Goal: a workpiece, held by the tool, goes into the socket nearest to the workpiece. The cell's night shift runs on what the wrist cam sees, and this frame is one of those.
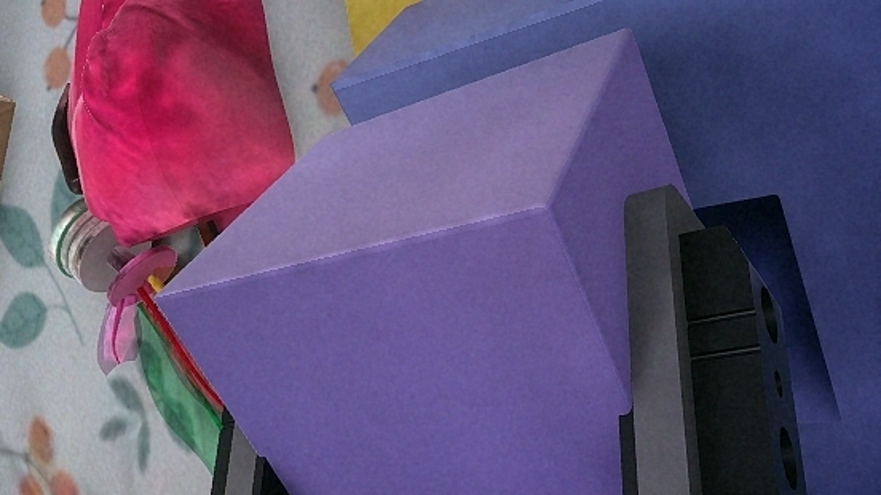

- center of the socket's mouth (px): (664, 332)
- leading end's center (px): (524, 231)
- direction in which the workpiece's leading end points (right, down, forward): [0.38, -0.54, 0.75]
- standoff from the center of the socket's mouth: 23.7 mm
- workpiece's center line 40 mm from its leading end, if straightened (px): (436, 404)
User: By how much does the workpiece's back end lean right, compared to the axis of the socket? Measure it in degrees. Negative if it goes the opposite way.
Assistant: 1
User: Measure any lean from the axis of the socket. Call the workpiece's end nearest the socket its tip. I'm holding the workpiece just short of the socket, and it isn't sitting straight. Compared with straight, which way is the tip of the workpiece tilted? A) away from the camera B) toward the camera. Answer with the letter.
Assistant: A
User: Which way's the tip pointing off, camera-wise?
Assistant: Away from the camera.
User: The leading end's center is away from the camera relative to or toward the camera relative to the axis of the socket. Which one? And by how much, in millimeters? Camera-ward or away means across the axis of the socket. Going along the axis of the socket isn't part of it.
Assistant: toward, 30.9 mm
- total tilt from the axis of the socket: 5°
